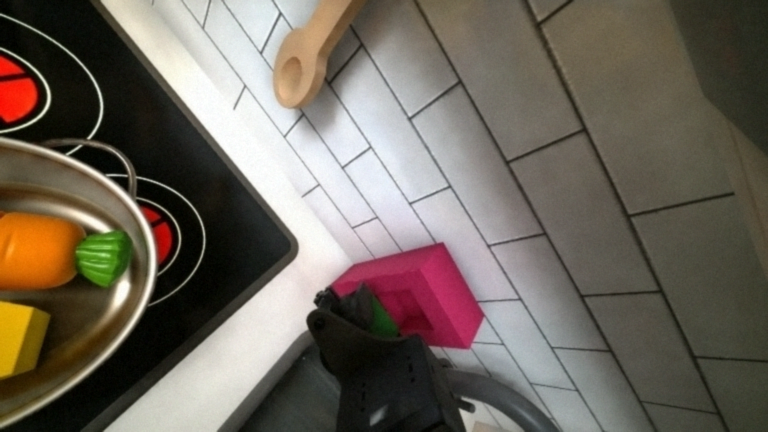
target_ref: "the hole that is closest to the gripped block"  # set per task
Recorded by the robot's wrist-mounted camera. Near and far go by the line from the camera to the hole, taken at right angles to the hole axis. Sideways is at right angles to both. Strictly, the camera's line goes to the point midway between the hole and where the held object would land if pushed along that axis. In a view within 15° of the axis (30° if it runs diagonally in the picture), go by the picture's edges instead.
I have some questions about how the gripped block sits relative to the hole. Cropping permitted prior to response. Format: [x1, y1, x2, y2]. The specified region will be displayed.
[270, 200, 430, 360]
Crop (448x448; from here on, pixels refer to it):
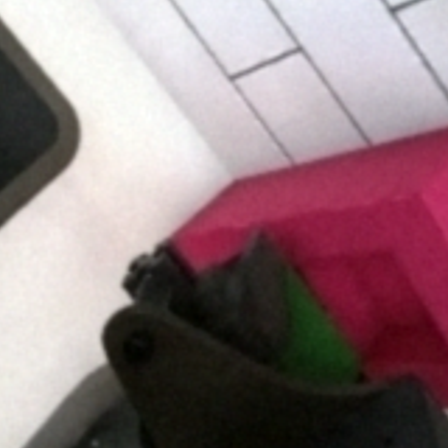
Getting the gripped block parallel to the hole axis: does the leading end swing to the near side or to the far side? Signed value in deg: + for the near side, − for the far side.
11
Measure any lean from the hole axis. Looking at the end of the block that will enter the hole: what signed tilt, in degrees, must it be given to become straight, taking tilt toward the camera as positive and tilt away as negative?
11°
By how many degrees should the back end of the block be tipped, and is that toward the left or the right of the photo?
12°, toward the left.
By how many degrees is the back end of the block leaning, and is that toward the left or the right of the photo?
12°, toward the right.
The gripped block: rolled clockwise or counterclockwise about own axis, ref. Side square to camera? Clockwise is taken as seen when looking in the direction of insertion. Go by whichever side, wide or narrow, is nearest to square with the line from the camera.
clockwise
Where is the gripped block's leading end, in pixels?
(269, 325)
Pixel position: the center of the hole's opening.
(373, 309)
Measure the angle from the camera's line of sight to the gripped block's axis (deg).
52 deg
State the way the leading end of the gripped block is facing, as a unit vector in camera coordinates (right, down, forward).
[0.34, -0.44, 0.83]
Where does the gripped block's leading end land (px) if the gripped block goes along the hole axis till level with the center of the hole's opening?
(318, 270)
